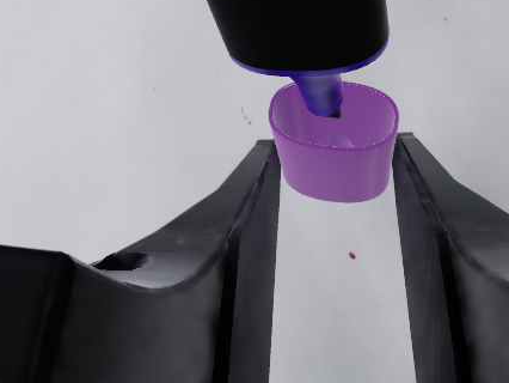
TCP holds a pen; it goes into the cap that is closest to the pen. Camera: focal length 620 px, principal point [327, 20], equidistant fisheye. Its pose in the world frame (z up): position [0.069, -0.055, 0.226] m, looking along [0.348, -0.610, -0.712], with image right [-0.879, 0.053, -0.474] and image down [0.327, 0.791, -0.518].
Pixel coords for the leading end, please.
[329, 116]

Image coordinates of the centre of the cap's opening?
[333, 113]

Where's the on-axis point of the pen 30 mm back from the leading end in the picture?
[303, 20]

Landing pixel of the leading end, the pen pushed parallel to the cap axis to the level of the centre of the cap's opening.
[330, 121]

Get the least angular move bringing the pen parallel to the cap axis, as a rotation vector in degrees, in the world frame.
[-3, -6, -1]

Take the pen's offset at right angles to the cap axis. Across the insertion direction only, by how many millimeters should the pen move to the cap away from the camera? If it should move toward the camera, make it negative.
+1.8 mm

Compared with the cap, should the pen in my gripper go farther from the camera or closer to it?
It should go farther from the camera.

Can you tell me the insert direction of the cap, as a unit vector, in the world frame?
[0.45, 0.01, -0.90]

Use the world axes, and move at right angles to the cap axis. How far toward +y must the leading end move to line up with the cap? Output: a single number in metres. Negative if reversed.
-0.0018

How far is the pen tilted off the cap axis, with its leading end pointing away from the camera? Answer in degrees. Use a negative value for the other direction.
-3

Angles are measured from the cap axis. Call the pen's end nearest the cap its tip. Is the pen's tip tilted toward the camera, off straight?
Yes.

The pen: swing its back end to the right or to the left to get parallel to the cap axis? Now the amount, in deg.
Right, 6 degrees

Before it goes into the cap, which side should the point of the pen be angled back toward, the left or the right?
It should be angled back toward the left.
